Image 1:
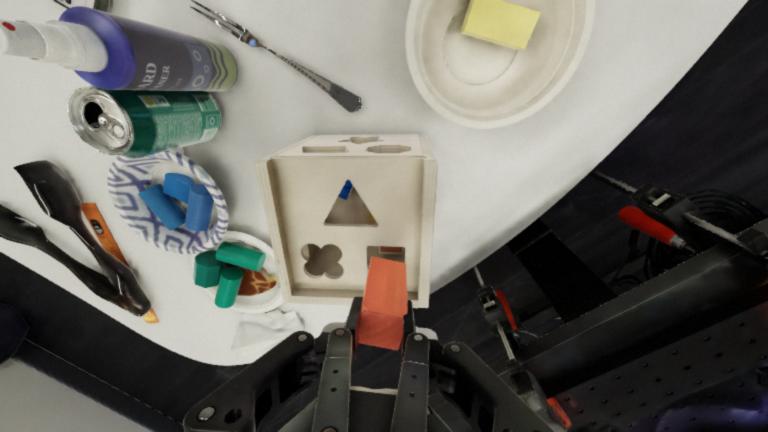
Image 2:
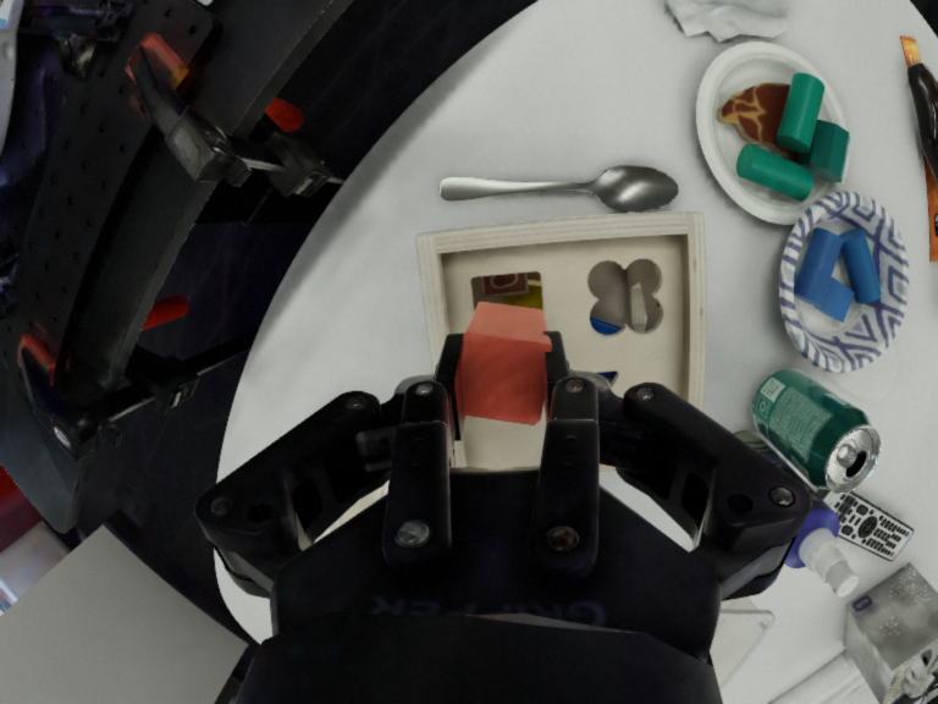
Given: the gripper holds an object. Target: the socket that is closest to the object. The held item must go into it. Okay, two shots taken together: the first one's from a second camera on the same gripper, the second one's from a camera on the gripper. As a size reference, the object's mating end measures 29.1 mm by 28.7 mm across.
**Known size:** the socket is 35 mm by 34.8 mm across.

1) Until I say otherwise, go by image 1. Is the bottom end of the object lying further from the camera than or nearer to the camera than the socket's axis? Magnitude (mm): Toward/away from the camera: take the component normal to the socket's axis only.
nearer, 7.6 mm
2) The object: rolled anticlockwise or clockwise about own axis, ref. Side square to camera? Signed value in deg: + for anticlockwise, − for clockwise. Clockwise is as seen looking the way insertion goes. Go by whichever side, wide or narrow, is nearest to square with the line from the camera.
-8
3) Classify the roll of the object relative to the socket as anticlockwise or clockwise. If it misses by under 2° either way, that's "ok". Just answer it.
clockwise
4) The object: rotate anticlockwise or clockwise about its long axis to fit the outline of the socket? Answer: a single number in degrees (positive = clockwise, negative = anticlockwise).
-12
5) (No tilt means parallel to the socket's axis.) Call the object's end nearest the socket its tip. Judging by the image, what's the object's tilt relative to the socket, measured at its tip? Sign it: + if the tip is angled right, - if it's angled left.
-2°
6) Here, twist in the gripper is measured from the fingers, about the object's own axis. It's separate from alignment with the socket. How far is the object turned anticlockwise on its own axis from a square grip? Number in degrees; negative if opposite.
-10
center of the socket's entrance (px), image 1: [385, 262]
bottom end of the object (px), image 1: [385, 273]
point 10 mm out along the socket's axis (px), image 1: [385, 269]
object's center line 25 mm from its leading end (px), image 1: [383, 293]
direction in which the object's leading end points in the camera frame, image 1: [0.05, -0.41, 0.91]
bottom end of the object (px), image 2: [507, 336]
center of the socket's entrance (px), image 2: [508, 309]
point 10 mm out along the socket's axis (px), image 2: [508, 312]
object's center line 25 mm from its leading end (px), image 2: [505, 351]
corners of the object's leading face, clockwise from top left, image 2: [478, 300], [543, 308], [534, 371], [471, 363]
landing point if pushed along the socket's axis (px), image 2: [507, 323]
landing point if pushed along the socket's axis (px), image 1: [387, 256]
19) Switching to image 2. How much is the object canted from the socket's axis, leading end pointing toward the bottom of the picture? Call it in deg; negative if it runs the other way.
0
